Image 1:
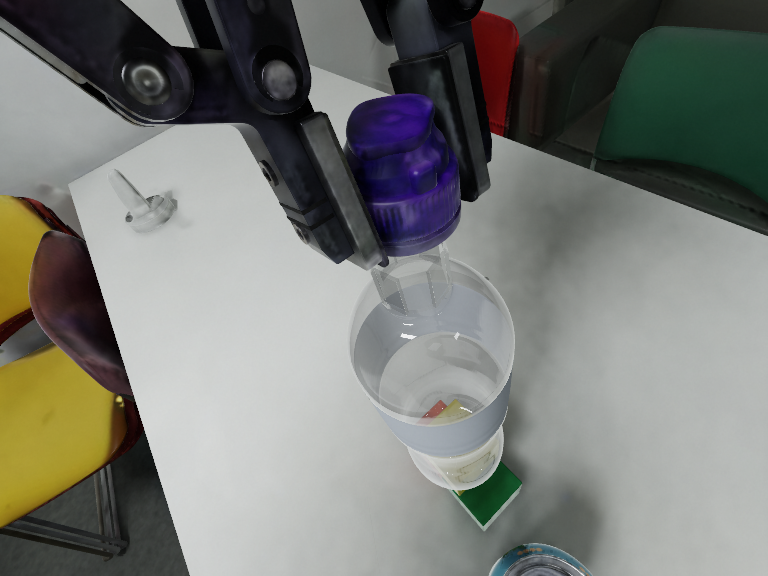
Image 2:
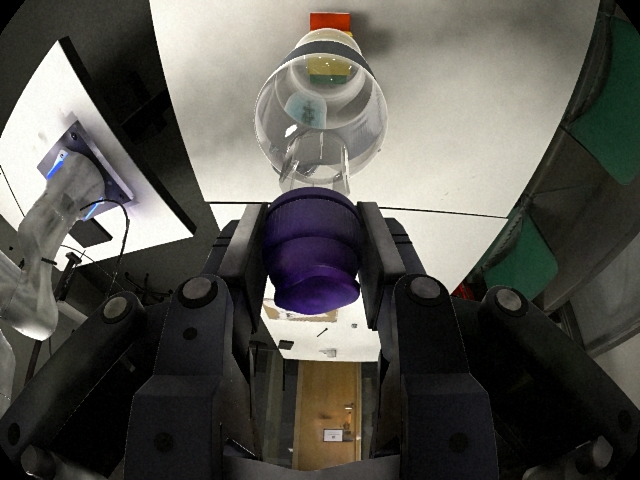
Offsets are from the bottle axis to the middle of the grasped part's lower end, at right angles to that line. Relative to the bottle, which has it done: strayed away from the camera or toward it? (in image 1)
toward
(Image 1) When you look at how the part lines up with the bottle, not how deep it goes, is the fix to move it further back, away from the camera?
Yes
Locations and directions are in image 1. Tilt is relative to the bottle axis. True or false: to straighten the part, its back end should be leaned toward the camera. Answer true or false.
true
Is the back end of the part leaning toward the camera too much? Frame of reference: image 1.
No
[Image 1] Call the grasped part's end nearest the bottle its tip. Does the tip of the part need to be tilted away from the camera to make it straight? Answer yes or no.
yes
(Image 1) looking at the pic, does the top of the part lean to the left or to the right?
right
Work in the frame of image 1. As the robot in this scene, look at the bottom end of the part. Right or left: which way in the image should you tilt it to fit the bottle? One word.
right
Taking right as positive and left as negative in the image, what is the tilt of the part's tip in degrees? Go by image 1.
-3°
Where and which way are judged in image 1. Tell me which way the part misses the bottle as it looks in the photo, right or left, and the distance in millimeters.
Right, 1.4 millimeters
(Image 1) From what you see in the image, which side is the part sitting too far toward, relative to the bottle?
The right
